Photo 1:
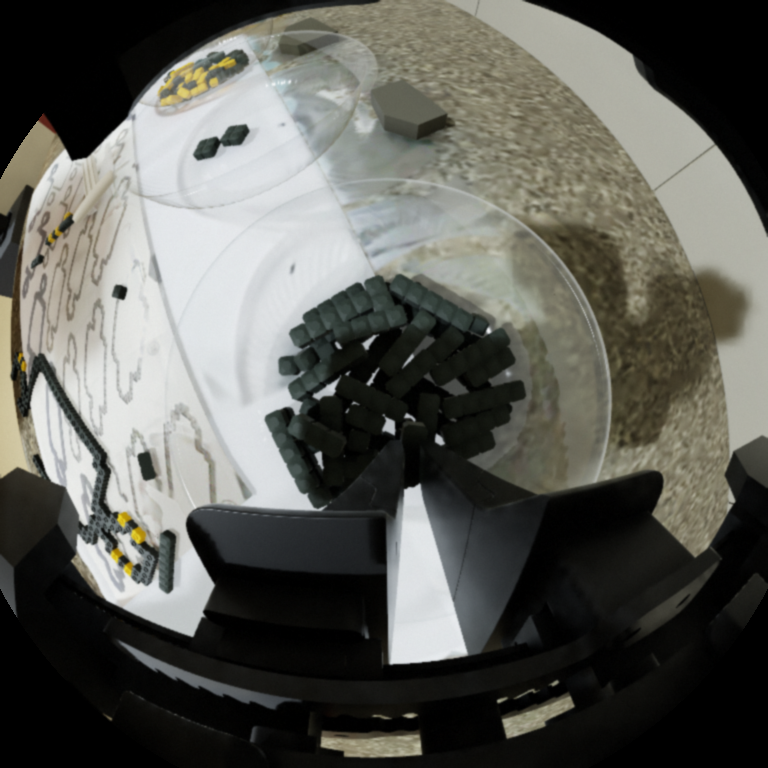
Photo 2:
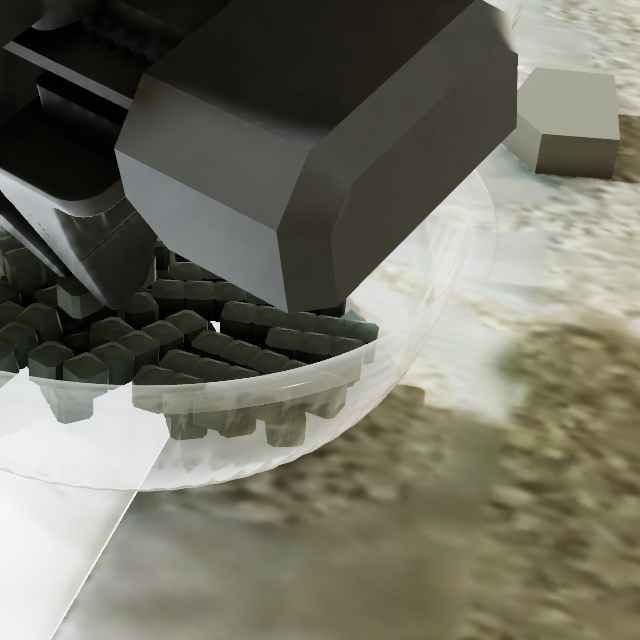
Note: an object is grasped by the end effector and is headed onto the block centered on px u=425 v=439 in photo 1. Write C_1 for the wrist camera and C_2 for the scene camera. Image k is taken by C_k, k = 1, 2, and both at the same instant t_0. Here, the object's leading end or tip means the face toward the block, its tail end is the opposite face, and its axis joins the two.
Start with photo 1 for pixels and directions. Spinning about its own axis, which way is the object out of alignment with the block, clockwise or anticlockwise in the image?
It's out clockwise.

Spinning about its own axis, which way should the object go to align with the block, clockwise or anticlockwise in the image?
It should go anticlockwise.

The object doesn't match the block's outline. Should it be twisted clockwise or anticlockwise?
anticlockwise

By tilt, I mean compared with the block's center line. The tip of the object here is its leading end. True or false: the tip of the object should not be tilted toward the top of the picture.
True

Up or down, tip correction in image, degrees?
Down 6°

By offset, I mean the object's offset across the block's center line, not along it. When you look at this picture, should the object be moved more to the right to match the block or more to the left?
right

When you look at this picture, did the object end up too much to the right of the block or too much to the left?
left

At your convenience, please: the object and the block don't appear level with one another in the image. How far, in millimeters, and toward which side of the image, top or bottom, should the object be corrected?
Toward the top, 2.4 mm

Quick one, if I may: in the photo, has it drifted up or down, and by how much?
Down, 2.4 mm

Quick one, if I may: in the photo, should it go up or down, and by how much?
Up, 2.4 mm

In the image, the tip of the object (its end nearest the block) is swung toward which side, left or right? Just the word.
left

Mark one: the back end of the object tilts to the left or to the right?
right
